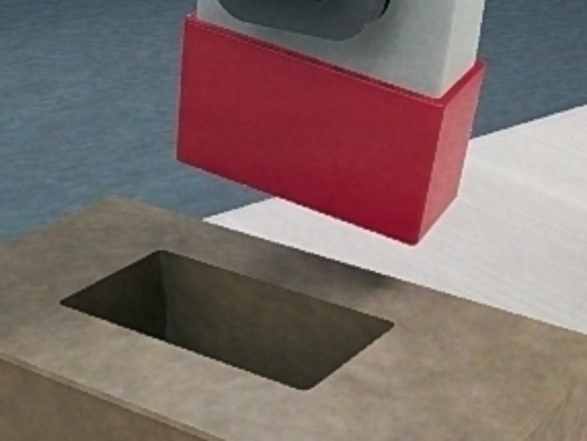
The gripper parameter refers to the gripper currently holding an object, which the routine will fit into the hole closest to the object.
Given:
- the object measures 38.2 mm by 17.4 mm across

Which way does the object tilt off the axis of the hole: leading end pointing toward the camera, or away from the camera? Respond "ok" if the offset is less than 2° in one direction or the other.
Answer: Away
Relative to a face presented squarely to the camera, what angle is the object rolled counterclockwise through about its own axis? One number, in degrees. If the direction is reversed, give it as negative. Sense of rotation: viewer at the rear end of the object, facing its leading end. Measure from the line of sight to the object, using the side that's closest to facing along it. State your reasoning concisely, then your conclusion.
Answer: Across its leading end, its midline runs from x=203, y=137 to x=437, y=221
Square to the camera, that would run from x=187, y=159 to x=446, y=197
So it's rolled about 22° clockwise
Answer: -22
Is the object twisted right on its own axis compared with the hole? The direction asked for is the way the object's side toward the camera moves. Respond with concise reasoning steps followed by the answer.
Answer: Across its leading end, its midline runs from x=203, y=137 to x=437, y=221
Matched to the hole, that would run from x=215, y=130 to x=427, y=230
So it's rolled about 10° right
Answer: Yes
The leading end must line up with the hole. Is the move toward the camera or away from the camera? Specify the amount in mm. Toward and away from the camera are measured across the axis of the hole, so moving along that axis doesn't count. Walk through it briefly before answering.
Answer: Leading end at x=318, y=178, hole at x=226, y=313
Gap along the axis ≈ 12.1 mm
Pushed straight in, it lands at x=318, y=253
Its miss has a component of 57.8 px away from the camera
Scale that way ≈ 3.1 px/mm
Offset = 57.8 / 3.1 = 18.6 mm
Answer: Toward, 18.6 mm
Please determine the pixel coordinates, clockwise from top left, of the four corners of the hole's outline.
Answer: x=55, y=303, x=160, y=248, x=398, y=323, x=306, y=392
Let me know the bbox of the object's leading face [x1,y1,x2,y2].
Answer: [173, 116, 458, 248]
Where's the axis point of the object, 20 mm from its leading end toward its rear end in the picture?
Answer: x=335, y=52
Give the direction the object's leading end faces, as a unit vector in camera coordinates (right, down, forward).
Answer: [-0.17, 0.79, 0.59]
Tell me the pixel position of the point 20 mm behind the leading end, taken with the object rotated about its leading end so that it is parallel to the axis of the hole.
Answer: x=316, y=43
